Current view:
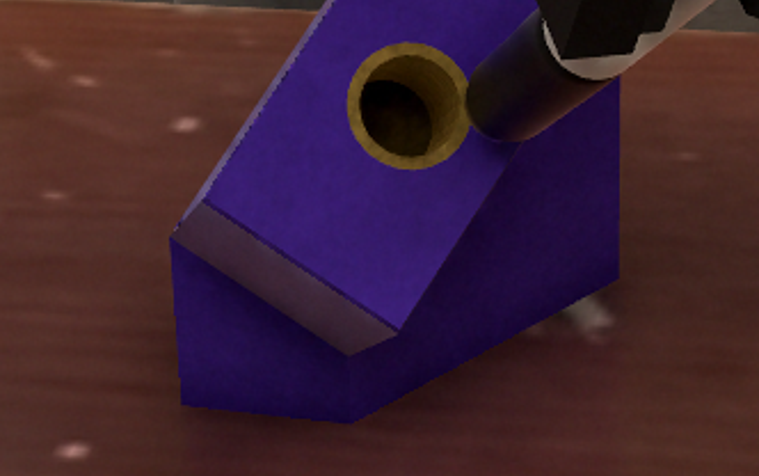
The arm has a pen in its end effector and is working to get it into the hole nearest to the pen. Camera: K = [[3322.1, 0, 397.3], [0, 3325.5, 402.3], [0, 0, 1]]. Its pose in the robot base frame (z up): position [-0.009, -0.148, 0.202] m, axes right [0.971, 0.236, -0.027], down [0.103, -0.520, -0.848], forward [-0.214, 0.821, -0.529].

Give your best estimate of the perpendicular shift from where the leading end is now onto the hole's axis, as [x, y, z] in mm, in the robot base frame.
[-8.2, -3.0, 1.2]

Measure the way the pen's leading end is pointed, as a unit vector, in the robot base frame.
[-0.45, 0.62, -0.64]

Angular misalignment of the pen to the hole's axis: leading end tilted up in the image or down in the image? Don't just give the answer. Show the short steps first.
Leading end at (497, 108)
10 mm back along its center line: (528, 82)
If it were straight, that would be at (516, 94)
The difference has a component of 12.2 px up in the image
At about 10.04 px/mm, that's 12.2 / 10.04 = 1.2 mm
Its rear end leans asin(1.2 / 10) = 7° that way, so its leading end points down in the image
So: down

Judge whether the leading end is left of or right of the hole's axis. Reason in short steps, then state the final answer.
Leading end at (497, 108), hole at (410, 106)
Gap along the axis ≈ 1.6 mm
Pushed straight in, it lands at (494, 110)
Its miss has a component of 84.8 px right
Scale that way ≈ 9.64 px/mm
Offset = 84.8 / 9.64 = 8.8 mm
So: right

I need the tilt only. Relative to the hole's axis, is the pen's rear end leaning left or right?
right

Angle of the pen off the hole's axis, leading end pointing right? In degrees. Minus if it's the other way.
-7

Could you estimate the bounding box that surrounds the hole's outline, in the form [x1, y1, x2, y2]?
[359, 54, 460, 157]

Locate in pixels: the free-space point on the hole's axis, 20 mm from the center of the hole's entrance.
(443, 77)

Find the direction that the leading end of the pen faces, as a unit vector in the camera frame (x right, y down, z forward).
[-0.28, 0.17, 0.95]
